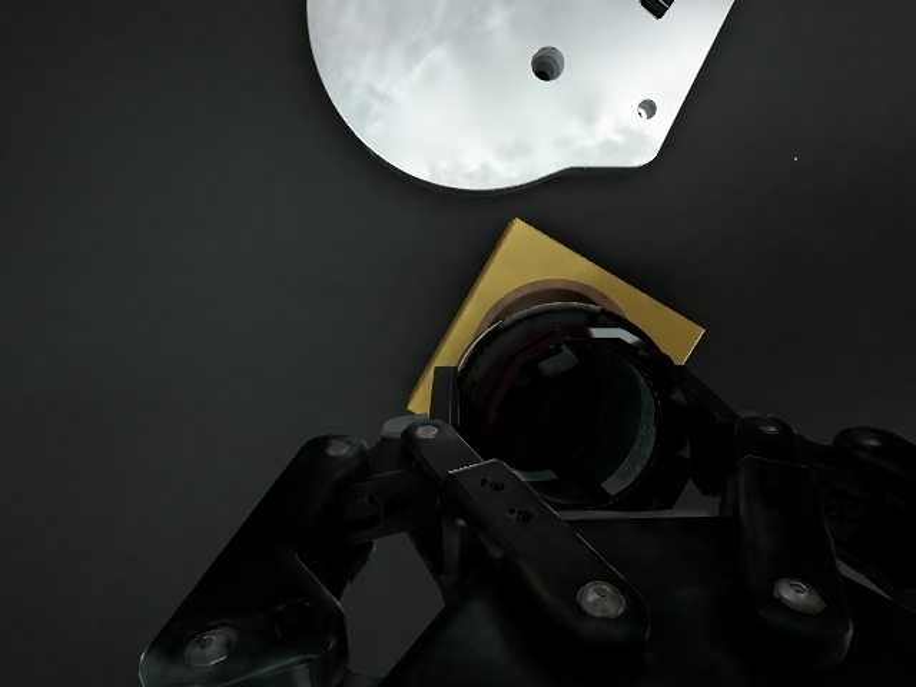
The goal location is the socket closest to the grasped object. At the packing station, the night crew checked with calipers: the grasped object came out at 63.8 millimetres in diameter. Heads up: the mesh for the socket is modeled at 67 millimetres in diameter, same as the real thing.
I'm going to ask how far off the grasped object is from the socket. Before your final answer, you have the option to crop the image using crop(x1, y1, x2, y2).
crop(310, 170, 720, 580)
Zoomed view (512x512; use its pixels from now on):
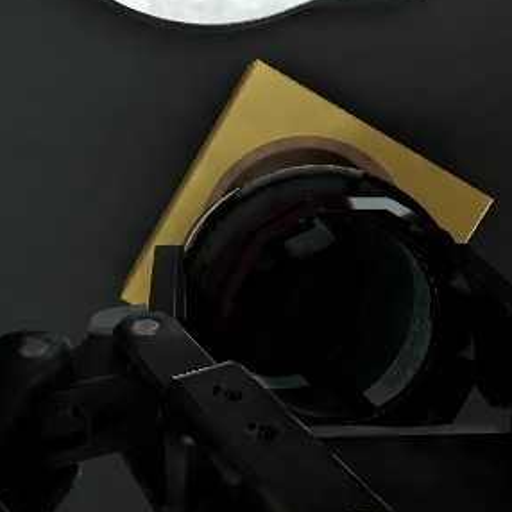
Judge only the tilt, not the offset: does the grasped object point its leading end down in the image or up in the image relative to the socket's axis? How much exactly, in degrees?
down, 8.3 degrees
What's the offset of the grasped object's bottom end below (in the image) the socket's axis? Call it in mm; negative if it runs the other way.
11
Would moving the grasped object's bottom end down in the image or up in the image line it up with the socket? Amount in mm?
up, 11 mm
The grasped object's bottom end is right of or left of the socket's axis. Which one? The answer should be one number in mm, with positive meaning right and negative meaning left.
-13
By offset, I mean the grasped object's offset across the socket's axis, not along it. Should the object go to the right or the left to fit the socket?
It should go to the right.
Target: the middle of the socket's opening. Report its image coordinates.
(304, 243)
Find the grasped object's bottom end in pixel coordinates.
(268, 277)
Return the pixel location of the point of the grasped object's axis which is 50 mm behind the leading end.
(293, 292)
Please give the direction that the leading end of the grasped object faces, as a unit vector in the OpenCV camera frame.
[-0.01, 0.01, 1.00]
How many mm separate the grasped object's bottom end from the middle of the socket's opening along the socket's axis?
Hard to tell from nearly end-on: roughly 0 to 9 mm. A look from the side would help.
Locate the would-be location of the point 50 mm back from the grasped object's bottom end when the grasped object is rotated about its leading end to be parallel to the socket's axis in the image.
(293, 319)
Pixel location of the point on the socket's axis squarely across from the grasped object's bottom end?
(306, 245)
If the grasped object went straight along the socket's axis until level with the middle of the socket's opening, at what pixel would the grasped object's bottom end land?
(266, 274)
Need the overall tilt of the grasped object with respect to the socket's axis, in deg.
8.3 degrees
